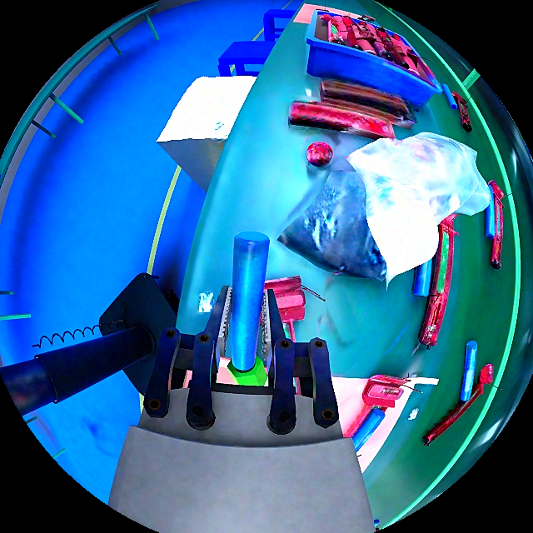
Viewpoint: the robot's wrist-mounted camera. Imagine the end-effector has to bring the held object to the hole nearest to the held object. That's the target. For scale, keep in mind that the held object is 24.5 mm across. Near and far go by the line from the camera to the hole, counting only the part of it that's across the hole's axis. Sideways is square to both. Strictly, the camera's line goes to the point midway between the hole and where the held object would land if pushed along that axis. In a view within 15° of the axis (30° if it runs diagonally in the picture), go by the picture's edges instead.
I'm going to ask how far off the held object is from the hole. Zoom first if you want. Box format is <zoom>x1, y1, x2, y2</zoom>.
<zoom>170, 290, 270, 390</zoom>
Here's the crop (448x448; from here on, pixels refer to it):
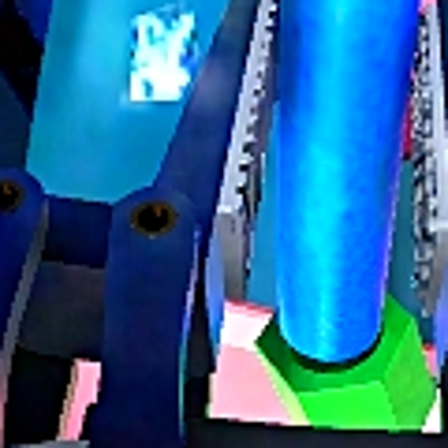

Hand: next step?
Tilt the held object's tail end 12.7° to the left and 5.7° away from the viewer, pivoting on its leading end. Then slide it straight in.
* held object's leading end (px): [329, 324]
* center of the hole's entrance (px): [333, 331]
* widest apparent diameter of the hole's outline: 103 px
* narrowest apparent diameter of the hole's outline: 79 px
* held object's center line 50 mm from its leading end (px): [337, 188]
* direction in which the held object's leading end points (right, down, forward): [-0.11, 0.88, 0.46]
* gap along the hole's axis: 3.7 mm
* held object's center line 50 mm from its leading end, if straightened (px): [279, 184]
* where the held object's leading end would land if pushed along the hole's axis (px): [332, 332]
